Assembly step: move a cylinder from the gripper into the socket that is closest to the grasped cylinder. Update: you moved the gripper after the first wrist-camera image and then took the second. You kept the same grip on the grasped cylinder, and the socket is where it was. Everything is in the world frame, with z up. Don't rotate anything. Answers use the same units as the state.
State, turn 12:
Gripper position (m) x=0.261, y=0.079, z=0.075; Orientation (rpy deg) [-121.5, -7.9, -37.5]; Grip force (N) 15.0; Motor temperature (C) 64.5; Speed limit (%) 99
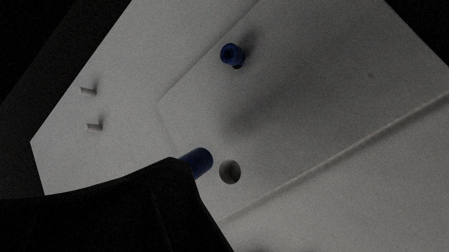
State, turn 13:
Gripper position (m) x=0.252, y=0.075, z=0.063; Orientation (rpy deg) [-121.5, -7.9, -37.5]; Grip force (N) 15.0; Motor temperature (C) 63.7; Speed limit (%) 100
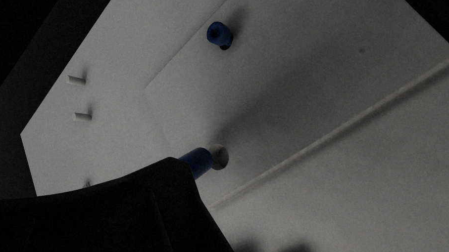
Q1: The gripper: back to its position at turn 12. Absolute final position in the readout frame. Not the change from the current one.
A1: x=0.261, y=0.079, z=0.075
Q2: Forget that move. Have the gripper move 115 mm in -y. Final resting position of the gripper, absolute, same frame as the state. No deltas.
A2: x=0.252, y=-0.040, z=0.063
